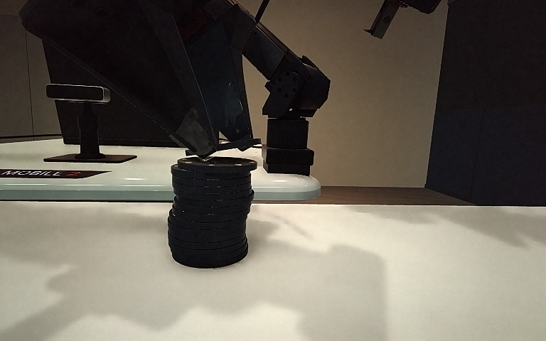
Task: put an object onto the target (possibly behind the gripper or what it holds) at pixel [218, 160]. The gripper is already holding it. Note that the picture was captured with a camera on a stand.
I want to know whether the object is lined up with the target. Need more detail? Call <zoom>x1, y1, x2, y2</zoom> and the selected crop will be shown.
<zoom>110, 60, 280, 230</zoom>
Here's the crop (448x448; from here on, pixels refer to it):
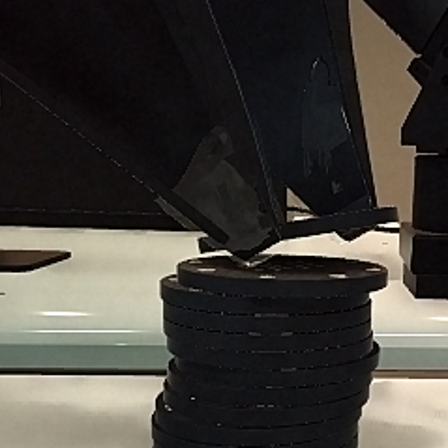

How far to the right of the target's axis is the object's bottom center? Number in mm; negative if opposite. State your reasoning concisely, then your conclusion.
Bottom at (301, 237), target at (285, 265)
Gap along the axis ≈ 4.9 mm
Pushed straight on, it lands at (301, 262)
Its miss has a component of 16.2 px right
Scale that way ≈ 5.32 px/mm
Offset = 16.2 / 5.32 = 3.0 mm
Answer: +3.0

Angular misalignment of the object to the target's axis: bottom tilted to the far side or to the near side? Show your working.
If it were straight, the object would be seen about 85° from end-on
It's seen about 90° from end-on
Its rear end leans 90 - 85 = 5° to the far side, so its bottom points to the near side
Answer: Near side

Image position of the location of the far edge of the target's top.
(286, 254)

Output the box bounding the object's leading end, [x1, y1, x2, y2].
[200, 221, 399, 254]

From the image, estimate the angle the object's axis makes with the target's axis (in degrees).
12
